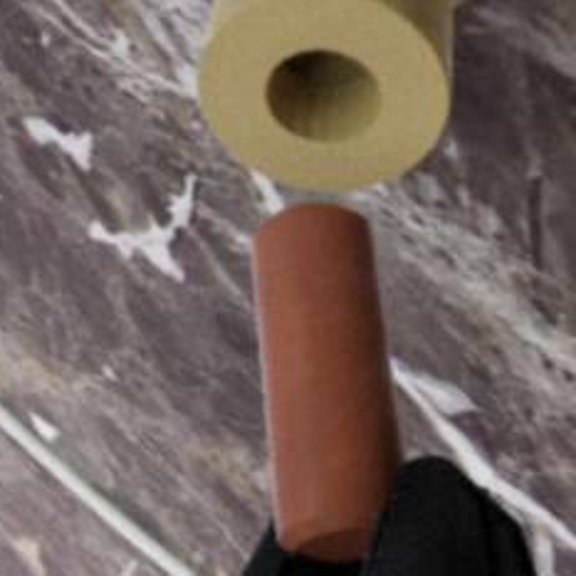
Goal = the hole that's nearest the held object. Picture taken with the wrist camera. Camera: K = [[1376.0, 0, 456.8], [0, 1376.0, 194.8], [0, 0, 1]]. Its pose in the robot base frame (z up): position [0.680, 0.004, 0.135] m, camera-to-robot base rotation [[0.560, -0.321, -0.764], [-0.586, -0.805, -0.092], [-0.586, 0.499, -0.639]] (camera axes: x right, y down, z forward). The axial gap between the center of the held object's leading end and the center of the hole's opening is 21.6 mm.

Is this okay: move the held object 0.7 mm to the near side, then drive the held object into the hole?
No. That move goes the wrong way. Tilt the held object's rear end 12° left and 17° to the near side, pivoting on its leading end. Shift the held object 0.7 mm to the far side. Then slide it straight in.
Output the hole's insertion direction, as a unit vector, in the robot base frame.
[-0.36, 0.46, -0.82]
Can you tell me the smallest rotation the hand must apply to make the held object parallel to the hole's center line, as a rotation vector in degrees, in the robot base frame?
[-18, 4, 10]
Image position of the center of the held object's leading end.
[310, 226]
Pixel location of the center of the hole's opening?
[323, 97]
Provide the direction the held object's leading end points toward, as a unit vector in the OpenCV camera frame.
[-0.16, -0.85, 0.50]
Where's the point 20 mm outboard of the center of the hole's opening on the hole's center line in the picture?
[306, 219]
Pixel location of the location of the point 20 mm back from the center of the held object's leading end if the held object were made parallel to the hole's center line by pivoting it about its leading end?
[289, 381]
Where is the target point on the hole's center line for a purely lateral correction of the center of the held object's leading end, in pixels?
[305, 230]
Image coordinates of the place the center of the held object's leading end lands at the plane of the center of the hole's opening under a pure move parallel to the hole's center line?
[328, 93]
